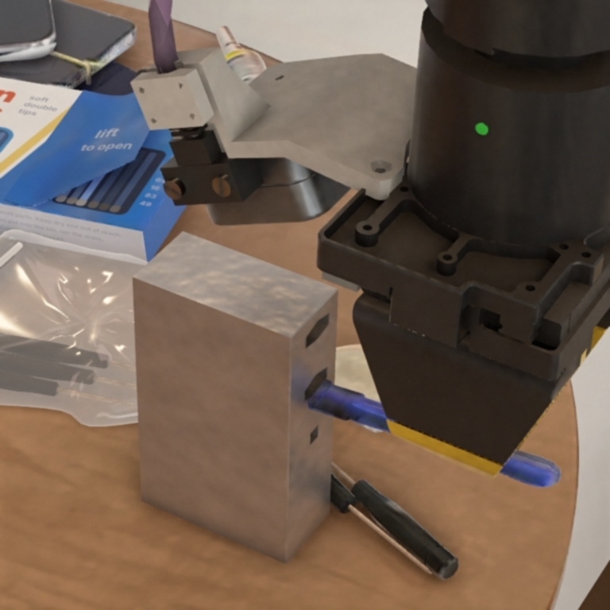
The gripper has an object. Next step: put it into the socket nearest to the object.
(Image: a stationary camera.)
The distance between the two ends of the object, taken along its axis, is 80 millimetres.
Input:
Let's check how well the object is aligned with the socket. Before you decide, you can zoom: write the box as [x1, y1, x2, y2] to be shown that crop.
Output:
[290, 340, 420, 470]
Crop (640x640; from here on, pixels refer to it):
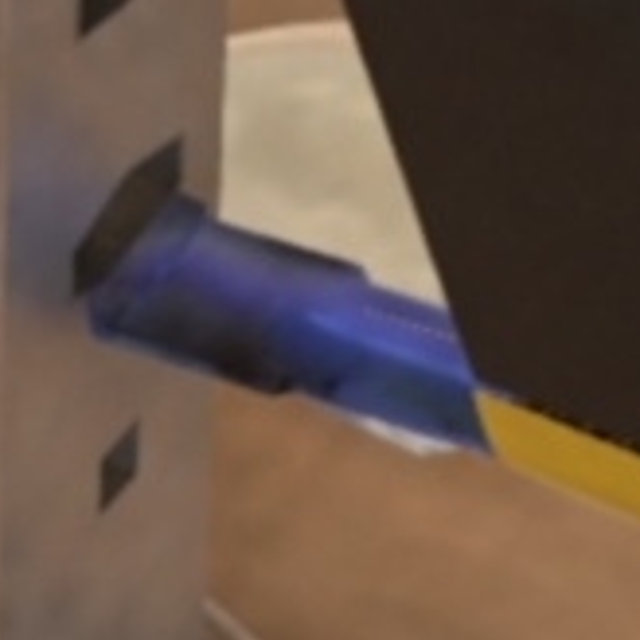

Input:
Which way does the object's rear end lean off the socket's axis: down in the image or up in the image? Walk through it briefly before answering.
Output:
Leading end at (130, 263)
20 mm back along its center line: (415, 360)
If it were straight, that would be at (415, 375)
The difference has a component of 13.6 px up in the image
At about 16.46 px/mm, that's 13.6 / 16.46 = 0.8 mm
Its rear end leans asin(0.8 / 20) = 2° that way, so its leading end points down in the image
So: up

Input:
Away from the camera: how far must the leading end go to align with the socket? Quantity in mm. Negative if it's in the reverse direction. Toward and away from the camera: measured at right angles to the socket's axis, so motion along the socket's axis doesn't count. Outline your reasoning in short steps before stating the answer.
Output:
Leading end at (130, 263), socket at (126, 214)
Gap along the axis ≈ 0.8 mm
Pushed straight in, it lands at (119, 258)
Its miss has a component of 8.7 px away from the camera
Scale that way ≈ 6.0 px/mm
Offset = 8.7 / 6.0 = 1.4 mm
So: -1.4

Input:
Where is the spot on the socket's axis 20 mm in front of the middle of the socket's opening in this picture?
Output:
(411, 326)

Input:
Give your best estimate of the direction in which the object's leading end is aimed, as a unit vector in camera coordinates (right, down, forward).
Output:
[-0.86, -0.28, 0.42]
